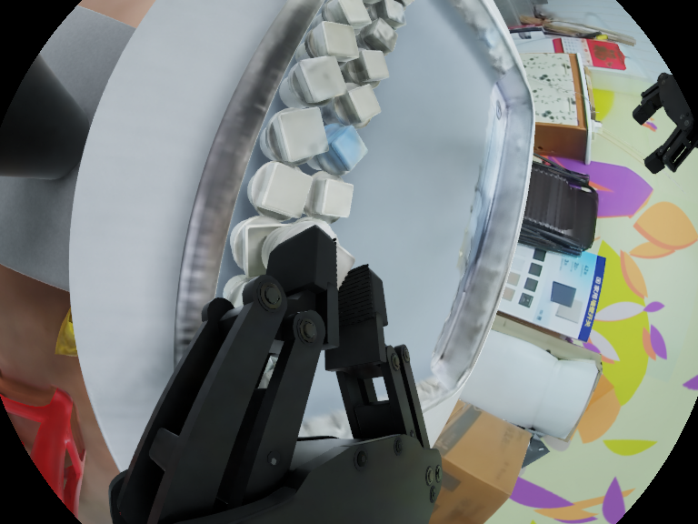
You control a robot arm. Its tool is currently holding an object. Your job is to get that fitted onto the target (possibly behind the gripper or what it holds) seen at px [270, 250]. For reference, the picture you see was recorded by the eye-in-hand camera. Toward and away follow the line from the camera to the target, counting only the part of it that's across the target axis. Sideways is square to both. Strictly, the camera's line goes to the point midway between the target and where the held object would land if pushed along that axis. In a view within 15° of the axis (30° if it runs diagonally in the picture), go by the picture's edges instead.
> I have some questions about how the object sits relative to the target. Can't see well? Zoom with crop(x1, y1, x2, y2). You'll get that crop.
crop(210, 200, 340, 330)
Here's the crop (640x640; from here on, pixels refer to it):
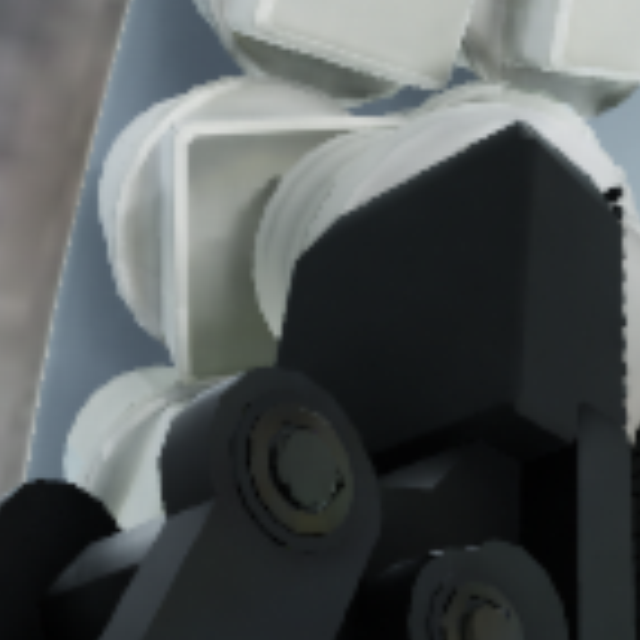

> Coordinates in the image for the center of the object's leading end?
(362, 251)

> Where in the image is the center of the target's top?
(300, 250)

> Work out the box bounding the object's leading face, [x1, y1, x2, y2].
[247, 127, 468, 371]

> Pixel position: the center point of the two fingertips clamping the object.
(595, 261)

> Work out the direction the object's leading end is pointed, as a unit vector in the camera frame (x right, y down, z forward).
[-0.66, -0.24, 0.71]

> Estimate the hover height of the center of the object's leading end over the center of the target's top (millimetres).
5

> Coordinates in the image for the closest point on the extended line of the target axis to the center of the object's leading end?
(326, 263)

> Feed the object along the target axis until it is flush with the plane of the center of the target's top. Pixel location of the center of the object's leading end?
(335, 238)

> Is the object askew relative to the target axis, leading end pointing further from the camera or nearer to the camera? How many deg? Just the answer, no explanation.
0°

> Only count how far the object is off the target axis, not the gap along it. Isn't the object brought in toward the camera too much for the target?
No

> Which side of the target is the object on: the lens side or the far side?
the far side
